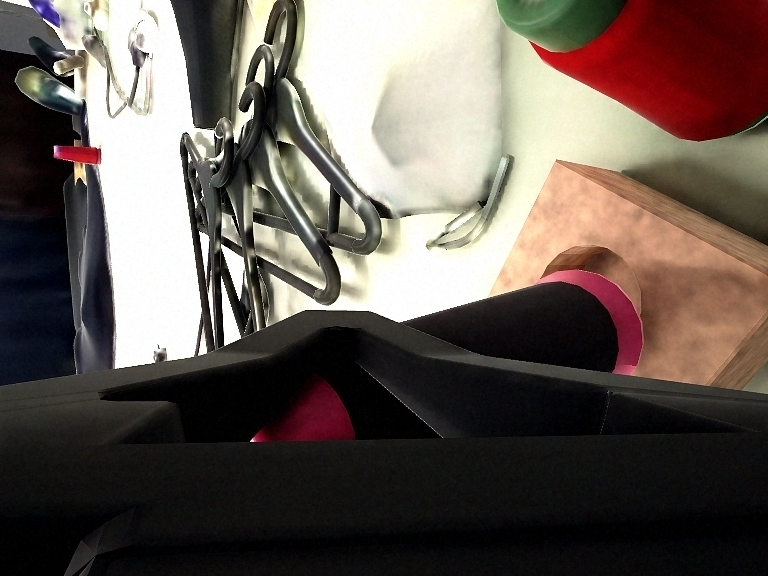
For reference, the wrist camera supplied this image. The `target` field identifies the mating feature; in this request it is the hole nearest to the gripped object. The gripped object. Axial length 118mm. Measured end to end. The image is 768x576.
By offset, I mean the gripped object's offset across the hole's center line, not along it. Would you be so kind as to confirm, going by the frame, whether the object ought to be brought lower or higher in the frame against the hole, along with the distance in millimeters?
Higher, 9.7 mm
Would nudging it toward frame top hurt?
No
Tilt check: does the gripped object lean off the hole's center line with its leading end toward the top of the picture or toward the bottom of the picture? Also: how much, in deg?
up, 7°
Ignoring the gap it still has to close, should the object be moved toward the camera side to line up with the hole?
No
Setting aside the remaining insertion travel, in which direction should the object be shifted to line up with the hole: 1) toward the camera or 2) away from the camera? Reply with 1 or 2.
2
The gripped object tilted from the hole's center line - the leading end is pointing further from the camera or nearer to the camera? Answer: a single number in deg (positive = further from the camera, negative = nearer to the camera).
7
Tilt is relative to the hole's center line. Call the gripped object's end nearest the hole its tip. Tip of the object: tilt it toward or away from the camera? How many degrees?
Toward, 7°
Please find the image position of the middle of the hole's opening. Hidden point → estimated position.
[583, 302]
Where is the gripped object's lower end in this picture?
[578, 332]
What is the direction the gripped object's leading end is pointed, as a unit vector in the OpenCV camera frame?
[0.72, -0.14, 0.68]
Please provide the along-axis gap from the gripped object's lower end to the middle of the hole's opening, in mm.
20.6 mm
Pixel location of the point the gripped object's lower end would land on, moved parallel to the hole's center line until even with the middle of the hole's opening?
[612, 327]
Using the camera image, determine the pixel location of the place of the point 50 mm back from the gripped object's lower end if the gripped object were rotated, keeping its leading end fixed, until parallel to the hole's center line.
[466, 349]
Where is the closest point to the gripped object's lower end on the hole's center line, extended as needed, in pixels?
[548, 305]
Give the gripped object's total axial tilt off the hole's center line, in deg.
10°
